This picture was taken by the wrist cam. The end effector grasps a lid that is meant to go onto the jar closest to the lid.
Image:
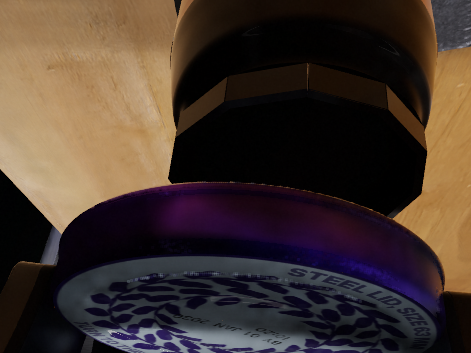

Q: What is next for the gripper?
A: Shift the lid 8 mm right and 11 mm to the far side. Then slide it straight on.
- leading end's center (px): [246, 288]
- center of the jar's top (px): [292, 186]
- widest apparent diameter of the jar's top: 256 px
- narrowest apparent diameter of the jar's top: 153 px
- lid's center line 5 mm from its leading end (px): [244, 314]
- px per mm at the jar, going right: 4.2
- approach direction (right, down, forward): [0.09, -0.88, 0.46]
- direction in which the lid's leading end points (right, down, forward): [0.09, -0.87, 0.48]
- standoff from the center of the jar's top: 31 mm
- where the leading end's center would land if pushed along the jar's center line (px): [257, 155]
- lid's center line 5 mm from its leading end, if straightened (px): [244, 314]
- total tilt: 1°
